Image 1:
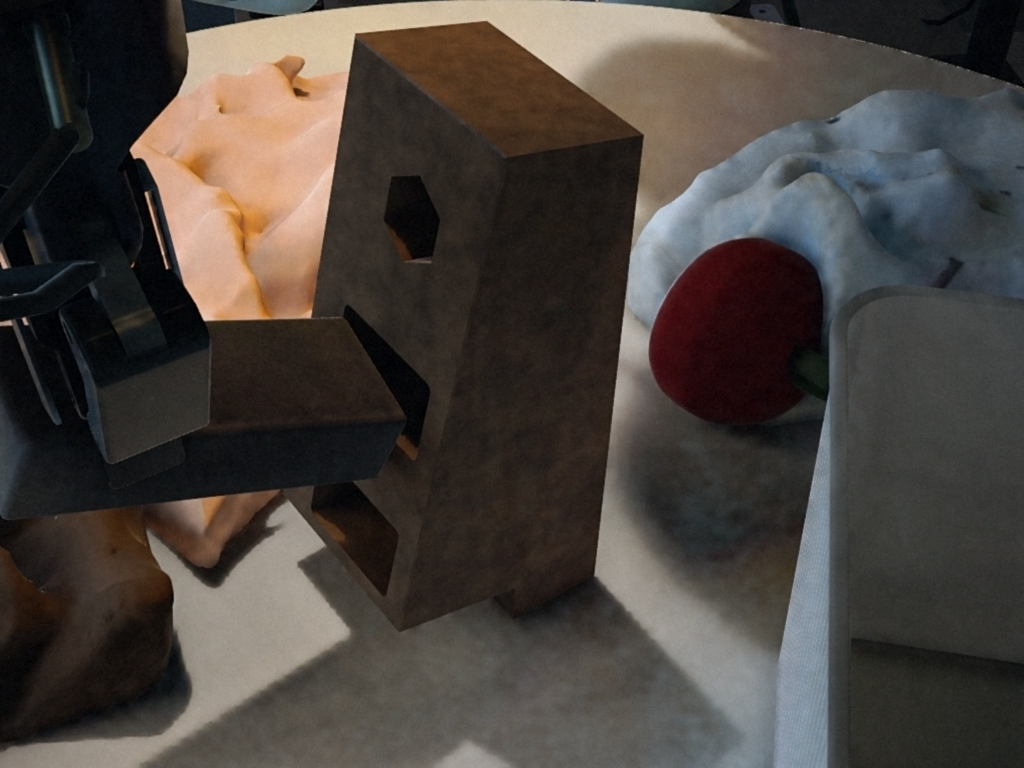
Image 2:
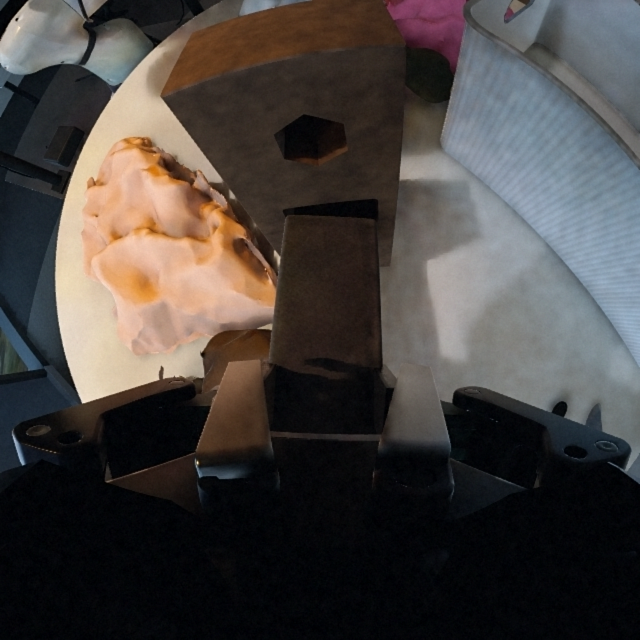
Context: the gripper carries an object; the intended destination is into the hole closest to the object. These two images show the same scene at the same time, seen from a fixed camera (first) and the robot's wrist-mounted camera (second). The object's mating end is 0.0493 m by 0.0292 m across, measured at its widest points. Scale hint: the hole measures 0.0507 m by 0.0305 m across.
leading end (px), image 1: (362, 397)
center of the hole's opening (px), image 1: (380, 381)
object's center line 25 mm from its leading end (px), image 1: (297, 401)
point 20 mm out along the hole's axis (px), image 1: (327, 394)
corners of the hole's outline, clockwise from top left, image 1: (345, 301), (431, 387), (415, 463), (333, 375)
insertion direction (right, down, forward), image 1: [0.78, -0.22, 0.59]
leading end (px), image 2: (330, 230)
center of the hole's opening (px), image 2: (332, 217)
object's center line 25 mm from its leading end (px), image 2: (329, 267)
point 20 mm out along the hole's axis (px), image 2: (334, 249)
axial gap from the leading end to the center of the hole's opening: 0.0040 m
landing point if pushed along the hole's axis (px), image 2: (330, 224)
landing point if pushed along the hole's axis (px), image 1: (372, 394)
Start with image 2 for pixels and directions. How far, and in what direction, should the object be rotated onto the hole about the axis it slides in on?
10 degrees counterclockwise
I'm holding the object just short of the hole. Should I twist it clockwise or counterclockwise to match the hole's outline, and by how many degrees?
Counterclockwise, 10 degrees.
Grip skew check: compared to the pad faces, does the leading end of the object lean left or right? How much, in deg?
1° right
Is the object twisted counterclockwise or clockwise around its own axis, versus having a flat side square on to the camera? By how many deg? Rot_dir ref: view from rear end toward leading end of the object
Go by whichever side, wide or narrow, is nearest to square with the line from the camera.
0°
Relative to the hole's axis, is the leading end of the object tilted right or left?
right
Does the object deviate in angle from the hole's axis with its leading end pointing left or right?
right
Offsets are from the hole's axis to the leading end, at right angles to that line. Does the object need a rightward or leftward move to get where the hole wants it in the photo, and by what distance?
Rightward, 1.7 mm
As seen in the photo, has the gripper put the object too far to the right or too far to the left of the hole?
It has put it too far to the left.
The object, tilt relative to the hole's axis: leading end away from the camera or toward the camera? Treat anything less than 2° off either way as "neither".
away
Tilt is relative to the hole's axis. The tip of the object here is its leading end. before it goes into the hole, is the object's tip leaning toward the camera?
no
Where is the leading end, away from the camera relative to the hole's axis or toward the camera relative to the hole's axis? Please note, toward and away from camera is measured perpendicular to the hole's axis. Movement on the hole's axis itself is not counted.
away
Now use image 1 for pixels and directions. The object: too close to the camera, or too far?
Too far
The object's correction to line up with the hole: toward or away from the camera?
Toward
